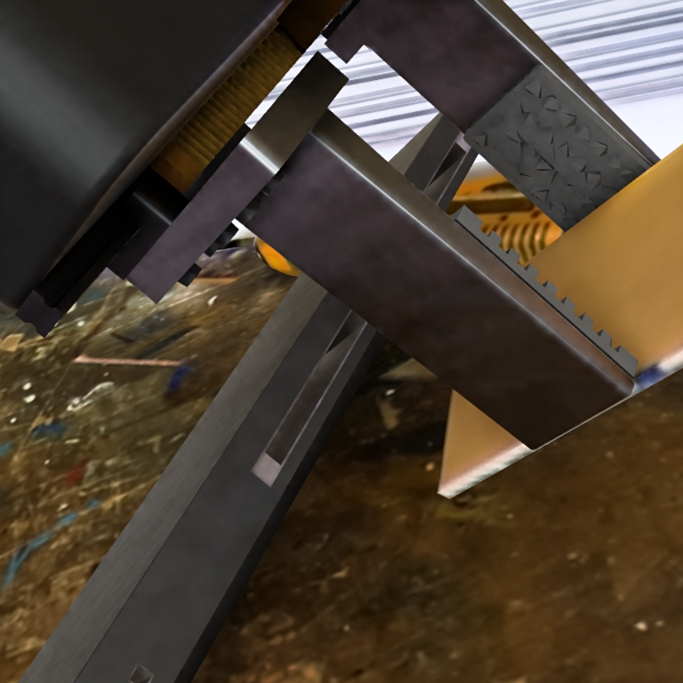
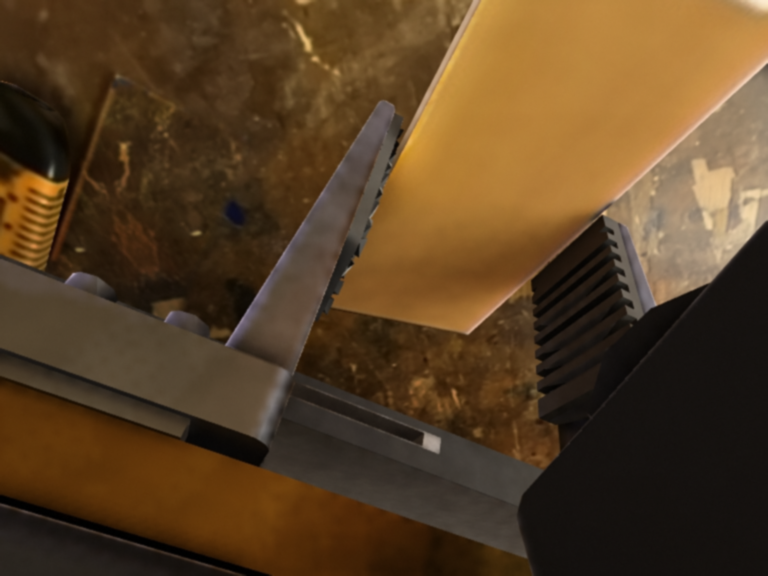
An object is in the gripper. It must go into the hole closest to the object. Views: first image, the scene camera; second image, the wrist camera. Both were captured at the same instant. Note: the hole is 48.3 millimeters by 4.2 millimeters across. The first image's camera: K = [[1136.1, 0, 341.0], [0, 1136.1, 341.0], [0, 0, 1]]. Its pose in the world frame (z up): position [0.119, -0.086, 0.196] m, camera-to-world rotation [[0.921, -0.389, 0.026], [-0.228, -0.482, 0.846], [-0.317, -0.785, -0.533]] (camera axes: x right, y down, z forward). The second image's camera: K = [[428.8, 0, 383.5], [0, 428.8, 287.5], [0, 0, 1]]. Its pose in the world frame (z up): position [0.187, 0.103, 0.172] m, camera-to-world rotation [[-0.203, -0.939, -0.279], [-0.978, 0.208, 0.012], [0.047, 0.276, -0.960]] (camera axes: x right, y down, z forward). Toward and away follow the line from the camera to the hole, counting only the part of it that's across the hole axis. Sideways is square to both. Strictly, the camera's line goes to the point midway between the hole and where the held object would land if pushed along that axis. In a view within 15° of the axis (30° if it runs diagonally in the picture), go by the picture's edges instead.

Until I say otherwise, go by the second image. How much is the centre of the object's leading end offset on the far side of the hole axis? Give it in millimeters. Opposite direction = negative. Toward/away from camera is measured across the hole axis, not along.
19.6

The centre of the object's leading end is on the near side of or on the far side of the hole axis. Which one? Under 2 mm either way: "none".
Far side

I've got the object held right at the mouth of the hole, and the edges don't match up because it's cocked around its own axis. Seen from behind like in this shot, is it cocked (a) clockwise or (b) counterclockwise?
b

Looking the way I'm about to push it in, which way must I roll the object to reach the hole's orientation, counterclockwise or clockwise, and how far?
Clockwise, 15.4°.
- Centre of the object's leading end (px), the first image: x=455, y=400
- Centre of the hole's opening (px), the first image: x=318, y=382
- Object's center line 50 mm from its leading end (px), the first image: x=629, y=284
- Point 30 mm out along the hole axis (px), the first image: x=399, y=319
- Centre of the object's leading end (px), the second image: x=398, y=318
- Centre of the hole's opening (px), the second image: x=352, y=411
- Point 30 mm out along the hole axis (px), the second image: x=392, y=367
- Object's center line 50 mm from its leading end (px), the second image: x=497, y=194
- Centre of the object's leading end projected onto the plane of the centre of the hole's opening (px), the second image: x=369, y=355
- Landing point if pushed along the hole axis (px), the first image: x=388, y=444
